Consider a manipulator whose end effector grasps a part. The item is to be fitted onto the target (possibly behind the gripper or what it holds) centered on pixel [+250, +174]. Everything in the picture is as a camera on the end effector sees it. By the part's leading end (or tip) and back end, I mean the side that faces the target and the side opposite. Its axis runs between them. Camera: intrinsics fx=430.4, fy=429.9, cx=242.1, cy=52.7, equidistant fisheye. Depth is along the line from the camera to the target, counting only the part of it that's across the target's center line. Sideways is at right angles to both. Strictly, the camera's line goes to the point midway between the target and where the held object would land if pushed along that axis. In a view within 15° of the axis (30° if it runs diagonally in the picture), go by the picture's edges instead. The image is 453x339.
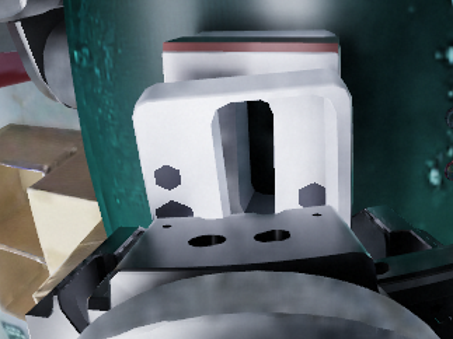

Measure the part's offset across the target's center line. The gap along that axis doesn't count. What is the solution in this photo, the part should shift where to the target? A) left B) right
A
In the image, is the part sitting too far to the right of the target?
Yes
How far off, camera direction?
5.3 mm too far from the camera.
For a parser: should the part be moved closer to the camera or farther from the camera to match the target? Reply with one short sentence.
It should be moved closer to the camera.
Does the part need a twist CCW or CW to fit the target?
It needs a 2.8° twist CW.
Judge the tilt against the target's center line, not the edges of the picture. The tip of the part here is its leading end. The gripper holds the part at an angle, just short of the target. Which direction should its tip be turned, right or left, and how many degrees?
Right, 13.7 degrees
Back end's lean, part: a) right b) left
a
